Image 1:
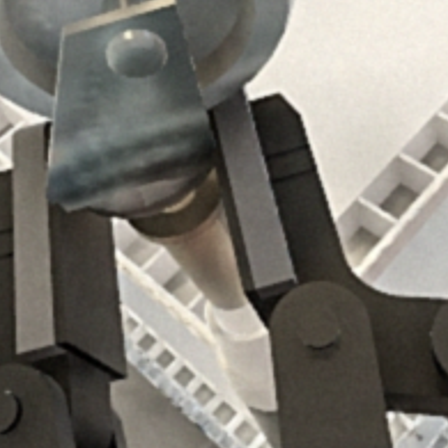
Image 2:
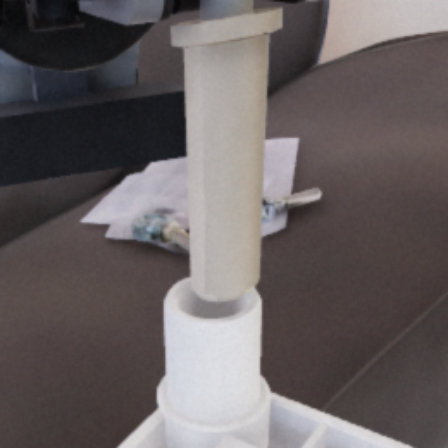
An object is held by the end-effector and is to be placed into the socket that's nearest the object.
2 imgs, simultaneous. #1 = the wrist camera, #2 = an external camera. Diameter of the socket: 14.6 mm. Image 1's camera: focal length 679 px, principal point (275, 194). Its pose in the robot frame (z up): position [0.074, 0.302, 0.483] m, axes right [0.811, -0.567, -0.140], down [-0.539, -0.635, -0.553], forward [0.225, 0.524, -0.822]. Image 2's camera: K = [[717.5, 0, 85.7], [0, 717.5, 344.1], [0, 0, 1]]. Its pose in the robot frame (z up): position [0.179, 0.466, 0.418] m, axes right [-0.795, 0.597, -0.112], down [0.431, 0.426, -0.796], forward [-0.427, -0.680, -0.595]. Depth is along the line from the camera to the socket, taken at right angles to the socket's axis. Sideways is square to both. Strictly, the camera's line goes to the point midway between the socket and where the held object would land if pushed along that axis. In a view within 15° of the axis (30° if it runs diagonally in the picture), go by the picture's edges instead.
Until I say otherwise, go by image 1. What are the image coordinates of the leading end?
(234, 287)
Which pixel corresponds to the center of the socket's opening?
(244, 304)
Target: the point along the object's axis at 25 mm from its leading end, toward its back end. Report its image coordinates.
(212, 248)
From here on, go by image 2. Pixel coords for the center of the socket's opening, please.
(212, 296)
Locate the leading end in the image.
(224, 292)
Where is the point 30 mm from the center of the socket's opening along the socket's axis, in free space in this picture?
(210, 160)
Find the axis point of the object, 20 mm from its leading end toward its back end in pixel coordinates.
(221, 197)
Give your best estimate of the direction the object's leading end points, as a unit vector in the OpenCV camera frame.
[0.13, 0.86, 0.49]
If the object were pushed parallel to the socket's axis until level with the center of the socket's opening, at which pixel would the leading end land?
(224, 304)
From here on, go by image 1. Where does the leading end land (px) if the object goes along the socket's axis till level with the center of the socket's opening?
(236, 292)
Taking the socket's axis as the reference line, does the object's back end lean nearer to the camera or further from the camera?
nearer
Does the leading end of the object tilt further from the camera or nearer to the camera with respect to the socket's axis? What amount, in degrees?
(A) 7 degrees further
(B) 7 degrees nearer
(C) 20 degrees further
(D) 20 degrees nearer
A
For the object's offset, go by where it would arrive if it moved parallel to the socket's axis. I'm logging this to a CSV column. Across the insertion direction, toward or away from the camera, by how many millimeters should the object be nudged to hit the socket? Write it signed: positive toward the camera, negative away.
4
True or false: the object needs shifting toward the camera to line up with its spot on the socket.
True
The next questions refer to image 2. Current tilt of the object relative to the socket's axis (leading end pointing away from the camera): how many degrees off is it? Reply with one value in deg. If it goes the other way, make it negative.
-7
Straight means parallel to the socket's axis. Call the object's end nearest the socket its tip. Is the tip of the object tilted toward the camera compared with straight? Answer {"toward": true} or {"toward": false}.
{"toward": true}
